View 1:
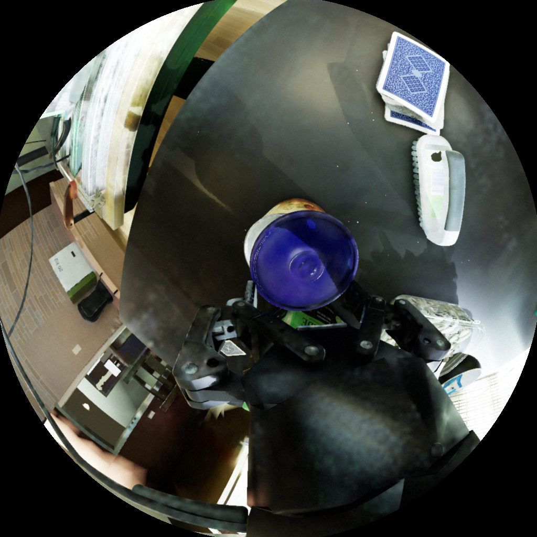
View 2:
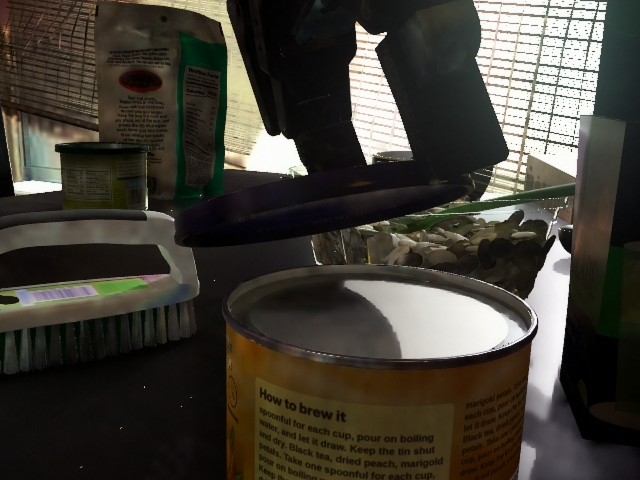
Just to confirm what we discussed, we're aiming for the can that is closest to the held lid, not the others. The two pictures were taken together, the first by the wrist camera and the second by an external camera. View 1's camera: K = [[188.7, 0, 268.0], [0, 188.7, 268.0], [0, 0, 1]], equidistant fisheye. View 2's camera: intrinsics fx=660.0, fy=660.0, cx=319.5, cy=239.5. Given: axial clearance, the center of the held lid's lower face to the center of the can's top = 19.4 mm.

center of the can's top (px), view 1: (285, 258)
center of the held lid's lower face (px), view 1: (305, 264)
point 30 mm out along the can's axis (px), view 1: (276, 276)
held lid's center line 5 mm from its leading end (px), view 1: (306, 267)
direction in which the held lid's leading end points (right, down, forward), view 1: [-0.01, -0.48, 0.88]
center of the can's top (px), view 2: (377, 300)
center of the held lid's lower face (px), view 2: (325, 219)
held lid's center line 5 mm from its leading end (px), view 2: (322, 203)
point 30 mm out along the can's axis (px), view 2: (382, 194)
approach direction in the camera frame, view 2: [-0.03, 0.98, 0.21]
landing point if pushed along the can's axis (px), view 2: (323, 282)
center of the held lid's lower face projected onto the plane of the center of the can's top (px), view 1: (308, 253)

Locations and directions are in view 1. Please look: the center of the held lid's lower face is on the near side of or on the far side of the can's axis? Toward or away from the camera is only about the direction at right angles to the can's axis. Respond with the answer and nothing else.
near side

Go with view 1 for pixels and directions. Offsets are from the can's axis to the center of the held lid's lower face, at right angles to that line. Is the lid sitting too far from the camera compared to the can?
No

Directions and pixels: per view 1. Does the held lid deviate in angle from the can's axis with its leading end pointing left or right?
left

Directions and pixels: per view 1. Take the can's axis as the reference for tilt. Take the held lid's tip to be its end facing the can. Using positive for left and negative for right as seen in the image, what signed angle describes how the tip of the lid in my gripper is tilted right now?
16.9°

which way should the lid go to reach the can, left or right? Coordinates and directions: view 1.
left

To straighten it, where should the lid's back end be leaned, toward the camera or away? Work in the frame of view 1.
It should be leaned away from the camera.

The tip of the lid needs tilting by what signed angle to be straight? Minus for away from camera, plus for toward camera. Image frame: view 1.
+11.6°

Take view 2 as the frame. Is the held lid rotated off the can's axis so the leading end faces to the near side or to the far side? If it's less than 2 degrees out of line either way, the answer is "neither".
near side

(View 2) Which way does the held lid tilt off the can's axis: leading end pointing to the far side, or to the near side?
near side
